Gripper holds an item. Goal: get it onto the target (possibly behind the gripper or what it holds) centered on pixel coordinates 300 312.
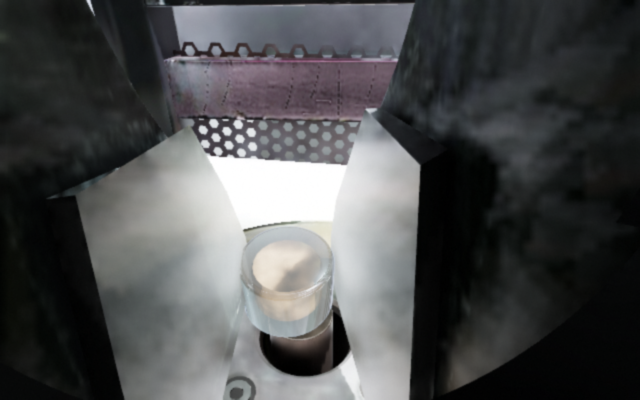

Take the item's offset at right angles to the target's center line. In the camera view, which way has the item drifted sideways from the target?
To the left

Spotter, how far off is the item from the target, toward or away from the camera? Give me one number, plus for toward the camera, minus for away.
-1.9 mm

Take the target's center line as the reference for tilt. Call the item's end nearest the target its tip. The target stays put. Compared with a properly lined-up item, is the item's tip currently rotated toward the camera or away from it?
The tip is rotated 10° away from the camera.

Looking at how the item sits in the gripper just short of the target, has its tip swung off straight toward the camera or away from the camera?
Its tip has swung 10° away from the camera.
